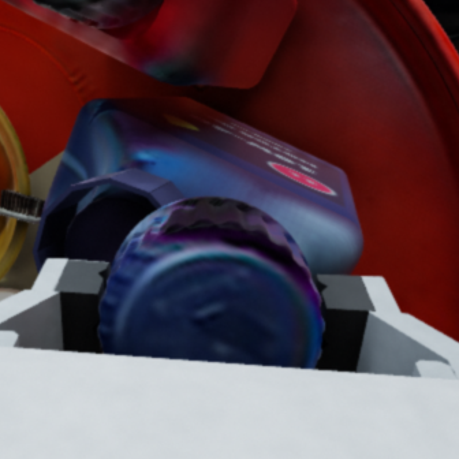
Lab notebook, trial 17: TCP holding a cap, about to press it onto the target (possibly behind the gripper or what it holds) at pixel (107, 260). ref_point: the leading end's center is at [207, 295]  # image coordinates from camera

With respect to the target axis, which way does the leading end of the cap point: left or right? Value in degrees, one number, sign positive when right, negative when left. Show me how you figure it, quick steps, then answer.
Leading end at [207, 295]
20 mm back along its center line: [208, 323]
If it were straight, that would be at [191, 324]
The difference has a component of 17.2 px right
At about 4.71 px/mm, that's 17.2 / 4.71 = 3.7 mm
Its back end leans asin(3.7 / 20) = 11° that way, so its leading end points left
Answer: -11
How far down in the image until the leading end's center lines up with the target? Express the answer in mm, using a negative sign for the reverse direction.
-5.5
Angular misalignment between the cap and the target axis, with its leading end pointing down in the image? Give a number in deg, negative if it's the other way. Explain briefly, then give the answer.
Leading end at [207, 295]
20 mm back along its center line: [208, 323]
If it were straight, that would be at [191, 324]
The difference has a component of 2.0 px up in the image
At about 4.45 px/mm, that's 2.0 / 4.45 = 0.4 mm
Its back end leans asin(0.4 / 20) = 1° that way, so its leading end points down in the image
Answer: 1
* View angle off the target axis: 24 deg
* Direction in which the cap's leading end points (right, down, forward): [0.12, -0.23, 0.97]
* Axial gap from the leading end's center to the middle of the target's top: 5.0 mm
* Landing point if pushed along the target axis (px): [211, 289]
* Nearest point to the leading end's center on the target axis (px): [100, 264]
